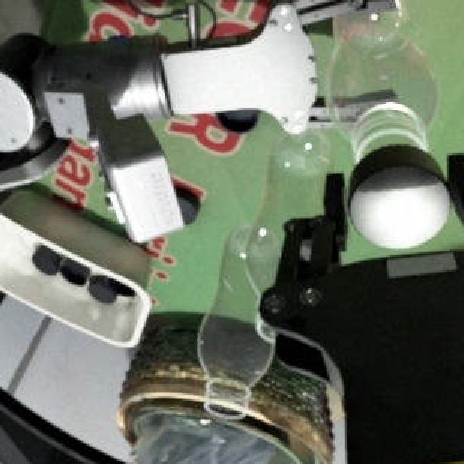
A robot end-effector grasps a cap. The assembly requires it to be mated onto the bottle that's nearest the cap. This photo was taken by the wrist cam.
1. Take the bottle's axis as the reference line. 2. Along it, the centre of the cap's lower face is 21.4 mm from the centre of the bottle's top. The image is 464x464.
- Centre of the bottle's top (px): [392, 161]
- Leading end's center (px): [397, 186]
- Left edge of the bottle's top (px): [355, 166]
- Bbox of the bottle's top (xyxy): [355, 130, 428, 189]
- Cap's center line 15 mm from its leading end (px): [400, 205]
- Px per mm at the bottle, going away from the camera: 1.8
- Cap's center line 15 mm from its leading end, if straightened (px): [400, 210]
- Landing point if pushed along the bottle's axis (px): [392, 158]
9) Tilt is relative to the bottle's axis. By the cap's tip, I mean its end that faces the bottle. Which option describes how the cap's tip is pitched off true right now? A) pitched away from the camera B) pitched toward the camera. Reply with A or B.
A
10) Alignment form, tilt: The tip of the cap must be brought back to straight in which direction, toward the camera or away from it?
The tip must be brought back 8.4° toward the camera.
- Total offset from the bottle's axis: 1.7 mm
